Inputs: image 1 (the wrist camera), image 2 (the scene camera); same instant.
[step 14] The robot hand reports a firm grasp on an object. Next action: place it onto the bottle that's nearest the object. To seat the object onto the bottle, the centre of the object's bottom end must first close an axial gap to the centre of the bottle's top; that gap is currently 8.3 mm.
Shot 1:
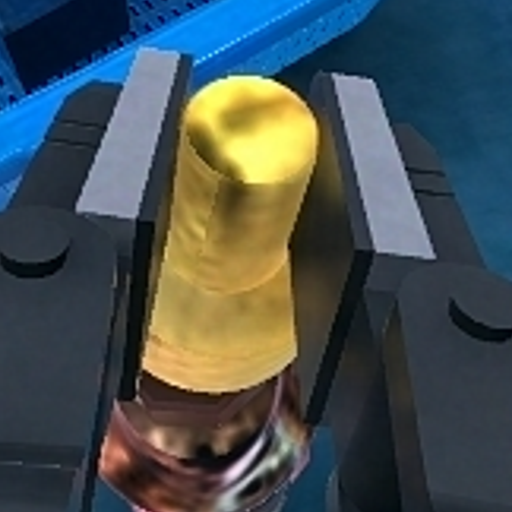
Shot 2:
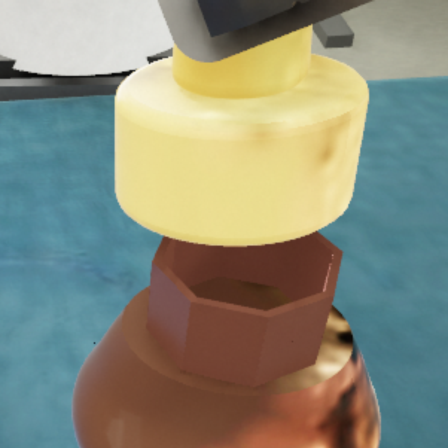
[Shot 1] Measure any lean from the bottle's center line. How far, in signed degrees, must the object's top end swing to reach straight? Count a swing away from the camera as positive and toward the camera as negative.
-4°
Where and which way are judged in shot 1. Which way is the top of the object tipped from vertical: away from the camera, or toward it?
away
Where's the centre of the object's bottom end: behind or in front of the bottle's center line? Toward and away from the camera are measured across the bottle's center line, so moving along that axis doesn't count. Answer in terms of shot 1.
Behind
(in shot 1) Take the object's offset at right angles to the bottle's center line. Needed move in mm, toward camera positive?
4.2 mm
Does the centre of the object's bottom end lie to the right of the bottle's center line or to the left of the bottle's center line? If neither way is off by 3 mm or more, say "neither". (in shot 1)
Right
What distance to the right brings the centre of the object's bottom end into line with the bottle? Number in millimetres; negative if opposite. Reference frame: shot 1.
-3.9
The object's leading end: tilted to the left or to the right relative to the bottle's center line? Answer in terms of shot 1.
Left
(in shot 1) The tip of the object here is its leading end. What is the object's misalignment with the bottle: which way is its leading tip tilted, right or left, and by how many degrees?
Left, 7 degrees
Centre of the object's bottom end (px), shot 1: [209, 286]
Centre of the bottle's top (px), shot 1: [189, 328]
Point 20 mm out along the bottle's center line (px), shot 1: [184, 289]
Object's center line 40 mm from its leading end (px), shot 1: [245, 151]
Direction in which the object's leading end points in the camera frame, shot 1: [-0.10, 0.55, 0.83]
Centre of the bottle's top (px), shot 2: [248, 256]
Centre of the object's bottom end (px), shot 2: [229, 196]
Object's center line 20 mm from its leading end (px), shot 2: [239, 68]
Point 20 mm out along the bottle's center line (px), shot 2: [268, 144]
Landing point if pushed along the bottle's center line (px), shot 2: [222, 239]
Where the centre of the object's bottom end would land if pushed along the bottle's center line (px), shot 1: [210, 303]
